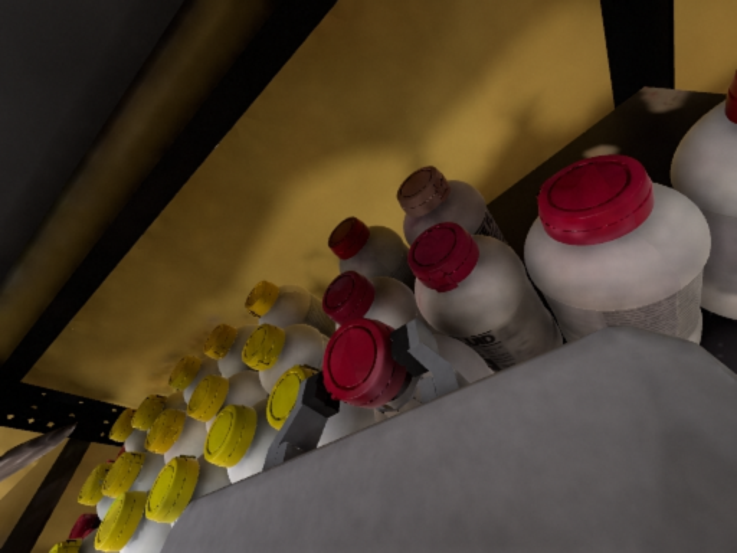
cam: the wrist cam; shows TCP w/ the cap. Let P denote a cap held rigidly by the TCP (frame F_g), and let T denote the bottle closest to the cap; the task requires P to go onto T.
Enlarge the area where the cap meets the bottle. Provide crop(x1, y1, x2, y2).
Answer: crop(310, 300, 460, 450)
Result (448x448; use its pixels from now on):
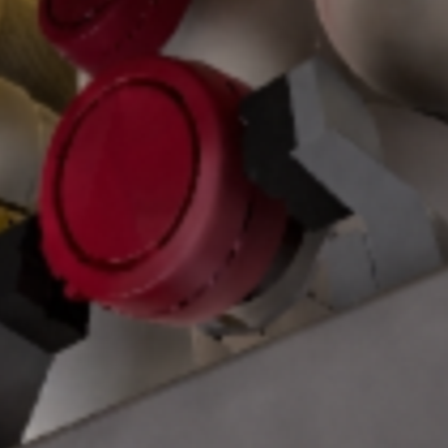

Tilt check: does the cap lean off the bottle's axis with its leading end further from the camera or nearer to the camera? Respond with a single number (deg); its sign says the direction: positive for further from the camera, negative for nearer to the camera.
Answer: 7

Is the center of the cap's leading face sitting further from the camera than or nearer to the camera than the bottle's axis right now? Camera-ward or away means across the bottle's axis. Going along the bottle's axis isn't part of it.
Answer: Further

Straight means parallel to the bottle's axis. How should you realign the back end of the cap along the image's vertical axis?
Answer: Tilt it up

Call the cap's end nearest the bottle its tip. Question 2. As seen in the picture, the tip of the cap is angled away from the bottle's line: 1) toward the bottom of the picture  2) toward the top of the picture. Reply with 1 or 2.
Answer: 2

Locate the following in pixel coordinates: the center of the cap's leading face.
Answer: [183, 195]

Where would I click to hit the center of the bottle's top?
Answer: [236, 214]

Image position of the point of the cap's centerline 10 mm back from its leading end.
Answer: [149, 184]

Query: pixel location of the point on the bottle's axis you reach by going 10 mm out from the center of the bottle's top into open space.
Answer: [202, 194]

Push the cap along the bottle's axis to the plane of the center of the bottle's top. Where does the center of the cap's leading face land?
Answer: [207, 209]

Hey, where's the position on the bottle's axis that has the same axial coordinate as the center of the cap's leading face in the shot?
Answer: [211, 200]

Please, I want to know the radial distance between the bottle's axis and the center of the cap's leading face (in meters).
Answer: 0.0070
